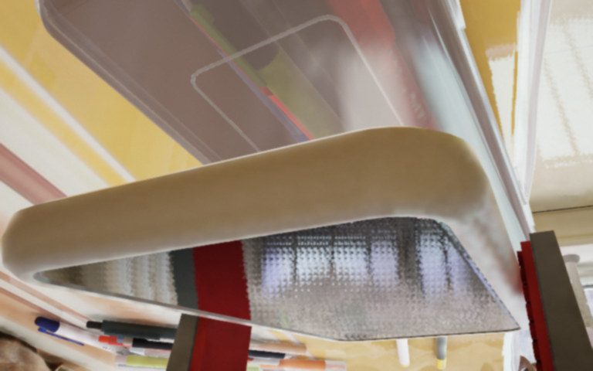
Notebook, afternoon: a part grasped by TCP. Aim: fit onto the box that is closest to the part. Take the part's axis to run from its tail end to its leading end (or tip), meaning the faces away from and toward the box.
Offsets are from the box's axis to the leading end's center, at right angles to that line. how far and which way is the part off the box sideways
1.7 mm left

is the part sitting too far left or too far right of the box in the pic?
too far left

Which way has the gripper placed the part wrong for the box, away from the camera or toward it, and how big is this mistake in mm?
Toward the camera, 11.1 mm.

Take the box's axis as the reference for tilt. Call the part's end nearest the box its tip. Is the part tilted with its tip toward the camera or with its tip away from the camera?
It's tilted 12.4° with its tip toward the camera.
